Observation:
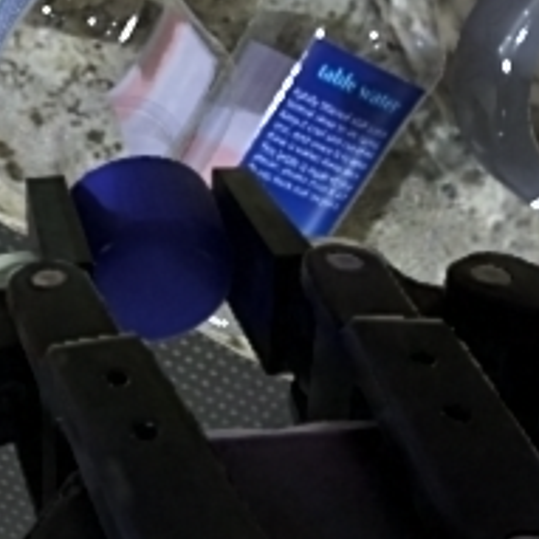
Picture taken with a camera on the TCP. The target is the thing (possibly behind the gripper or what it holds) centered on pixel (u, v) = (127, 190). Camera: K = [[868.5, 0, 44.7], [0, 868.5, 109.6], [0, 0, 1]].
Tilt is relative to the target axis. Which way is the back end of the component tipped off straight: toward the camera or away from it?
The back end is tipped away from the camera.
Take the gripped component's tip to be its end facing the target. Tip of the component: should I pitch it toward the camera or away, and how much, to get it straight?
Away, 14°
